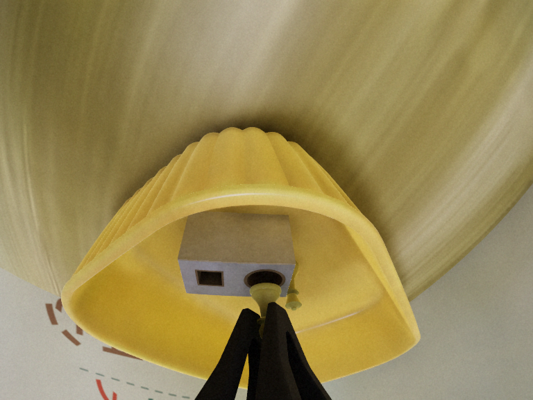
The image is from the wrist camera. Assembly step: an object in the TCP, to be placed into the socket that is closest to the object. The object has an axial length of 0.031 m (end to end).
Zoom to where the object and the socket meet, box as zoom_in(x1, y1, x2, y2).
zoom_in(220, 240, 320, 340)
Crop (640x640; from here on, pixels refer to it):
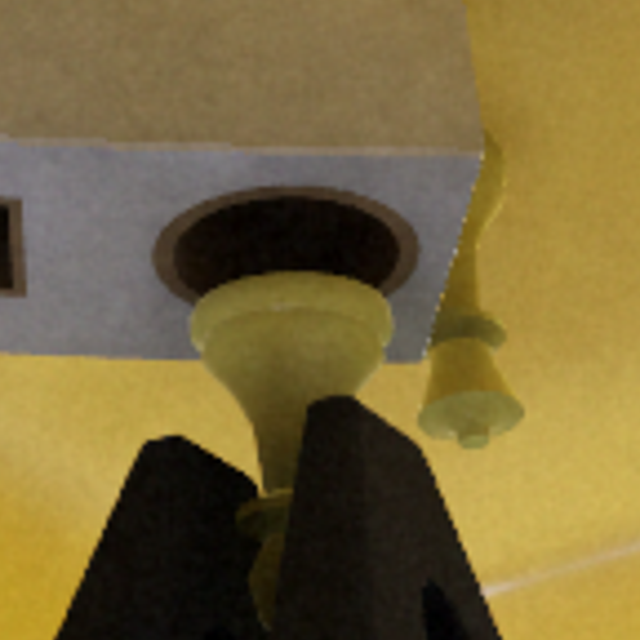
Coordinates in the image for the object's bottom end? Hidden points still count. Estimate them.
(290, 314)
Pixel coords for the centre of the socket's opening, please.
(286, 258)
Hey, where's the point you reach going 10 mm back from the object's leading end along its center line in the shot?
(295, 422)
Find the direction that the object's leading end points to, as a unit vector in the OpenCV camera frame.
[-0.05, -0.70, 0.72]
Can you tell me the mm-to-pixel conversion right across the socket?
12.0
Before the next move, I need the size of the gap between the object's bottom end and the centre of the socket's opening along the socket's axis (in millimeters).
3 mm
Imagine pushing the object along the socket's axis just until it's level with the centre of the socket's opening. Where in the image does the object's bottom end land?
(289, 286)
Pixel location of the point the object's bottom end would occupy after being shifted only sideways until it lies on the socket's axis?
(287, 287)
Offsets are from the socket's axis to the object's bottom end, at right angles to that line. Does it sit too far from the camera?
Yes.
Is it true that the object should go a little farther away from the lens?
No
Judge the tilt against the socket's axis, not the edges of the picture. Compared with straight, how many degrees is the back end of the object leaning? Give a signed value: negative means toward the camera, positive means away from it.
+5°
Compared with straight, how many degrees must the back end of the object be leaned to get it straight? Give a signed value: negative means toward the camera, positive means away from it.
-5°
